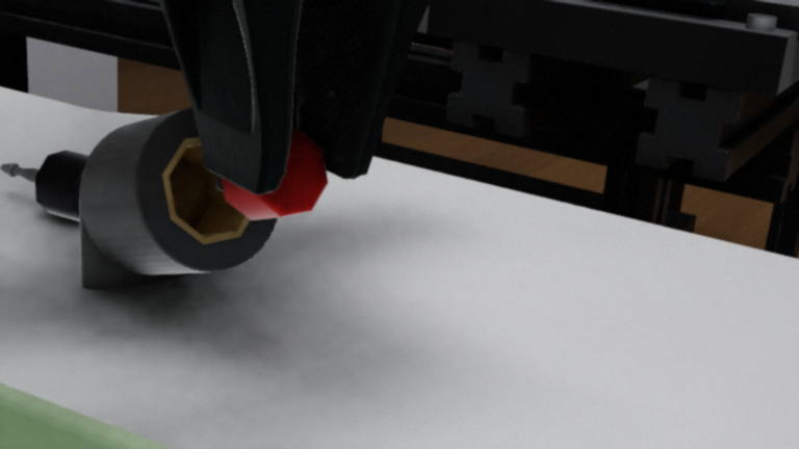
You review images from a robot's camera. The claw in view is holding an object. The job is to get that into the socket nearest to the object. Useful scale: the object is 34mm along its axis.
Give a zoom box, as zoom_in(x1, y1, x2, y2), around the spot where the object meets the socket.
zoom_in(140, 100, 370, 330)
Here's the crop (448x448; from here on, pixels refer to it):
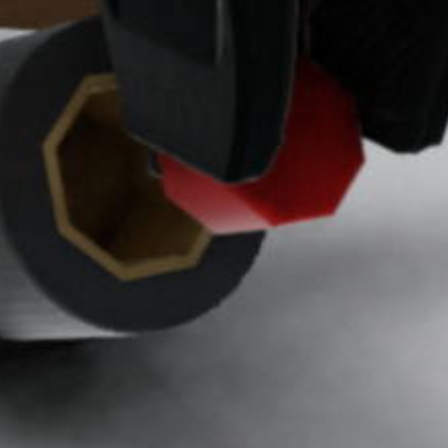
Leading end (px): [147, 164]
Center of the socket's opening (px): [141, 172]
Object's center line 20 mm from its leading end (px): [228, 151]
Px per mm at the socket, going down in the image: 8.6
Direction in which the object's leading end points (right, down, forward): [-0.57, 0.04, 0.82]
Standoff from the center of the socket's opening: 2 mm
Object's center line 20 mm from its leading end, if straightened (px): [244, 149]
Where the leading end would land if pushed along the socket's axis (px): [136, 166]
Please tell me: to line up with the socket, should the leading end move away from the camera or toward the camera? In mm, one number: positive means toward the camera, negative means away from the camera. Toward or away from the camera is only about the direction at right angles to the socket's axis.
0
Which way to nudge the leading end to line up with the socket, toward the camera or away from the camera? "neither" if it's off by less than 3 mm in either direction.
neither
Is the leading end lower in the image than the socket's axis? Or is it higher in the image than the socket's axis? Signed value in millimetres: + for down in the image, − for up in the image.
-1
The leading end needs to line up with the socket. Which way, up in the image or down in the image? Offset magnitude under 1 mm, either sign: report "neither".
neither
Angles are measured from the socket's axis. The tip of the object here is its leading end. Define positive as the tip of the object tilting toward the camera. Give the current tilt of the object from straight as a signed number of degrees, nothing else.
-6
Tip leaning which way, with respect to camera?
Away from the camera.
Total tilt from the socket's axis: 6°
